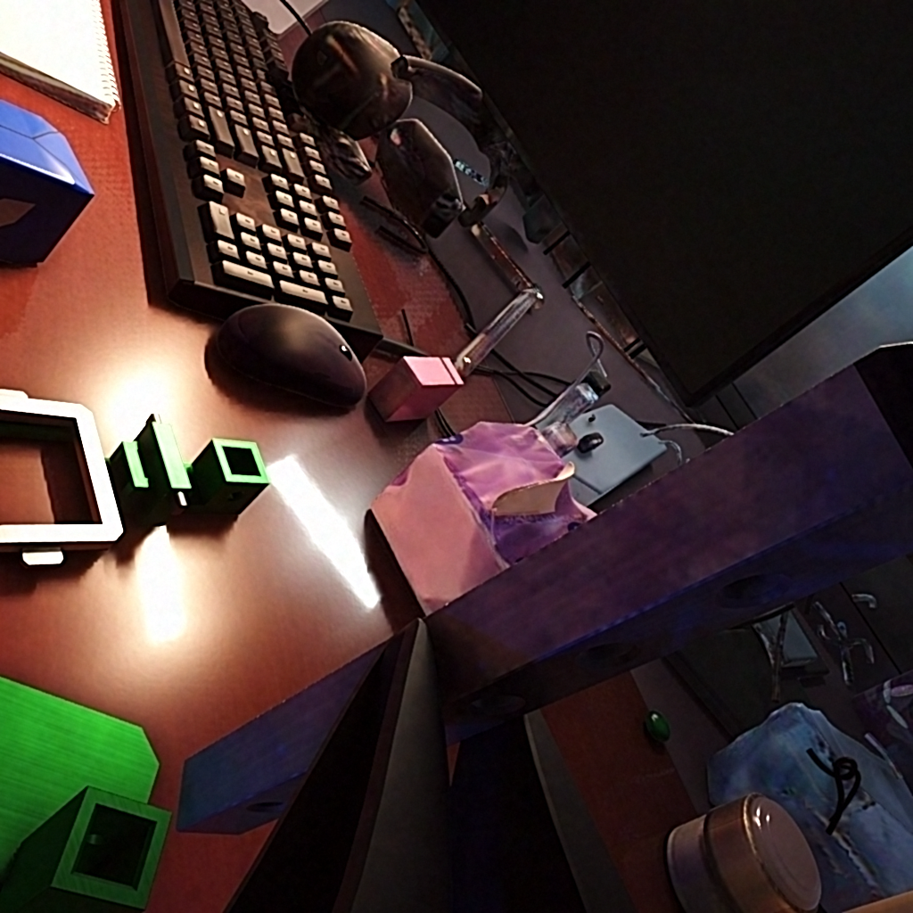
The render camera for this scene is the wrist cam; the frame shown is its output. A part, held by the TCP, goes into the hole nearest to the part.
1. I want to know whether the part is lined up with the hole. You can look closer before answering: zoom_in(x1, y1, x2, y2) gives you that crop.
zoom_in(0, 533, 380, 913)
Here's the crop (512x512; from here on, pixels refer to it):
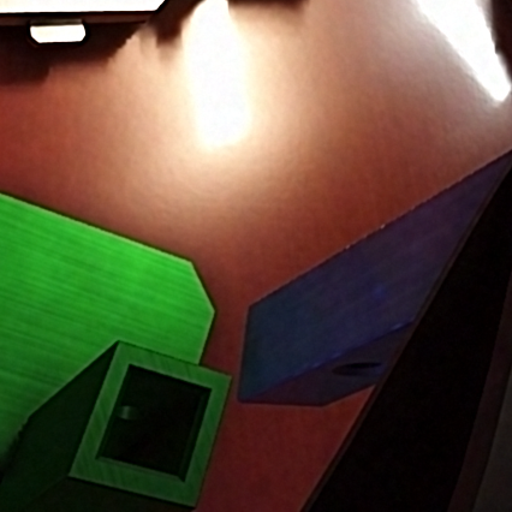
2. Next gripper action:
Tilt the part's rear end 7 deg toward the top of the picture, pivoting on its leading end. Roll it 12 deg clockwise, as seen from its rear end. Shift the part 5.5 mm toward the top of the picture. Then push it straight in.
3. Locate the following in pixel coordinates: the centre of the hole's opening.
(156, 422)
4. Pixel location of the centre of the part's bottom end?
(278, 359)
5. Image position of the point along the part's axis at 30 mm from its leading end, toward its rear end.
(375, 310)
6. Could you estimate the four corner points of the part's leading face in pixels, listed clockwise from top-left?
(243, 312), (319, 320), (312, 407), (232, 403)
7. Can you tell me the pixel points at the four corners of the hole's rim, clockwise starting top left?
(131, 367), (208, 391), (182, 479), (98, 457)
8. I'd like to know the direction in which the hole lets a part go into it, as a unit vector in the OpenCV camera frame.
[-0.66, 0.57, 0.49]
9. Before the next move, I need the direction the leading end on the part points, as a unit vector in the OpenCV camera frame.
[-0.65, 0.50, 0.57]
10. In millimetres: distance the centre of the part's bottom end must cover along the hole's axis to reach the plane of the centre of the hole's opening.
49.3 mm
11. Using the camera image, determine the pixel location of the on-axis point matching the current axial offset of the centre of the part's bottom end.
(288, 326)
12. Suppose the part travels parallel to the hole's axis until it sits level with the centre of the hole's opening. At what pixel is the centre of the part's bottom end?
(144, 453)
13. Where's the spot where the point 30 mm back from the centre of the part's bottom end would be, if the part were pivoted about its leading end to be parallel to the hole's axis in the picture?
(381, 287)
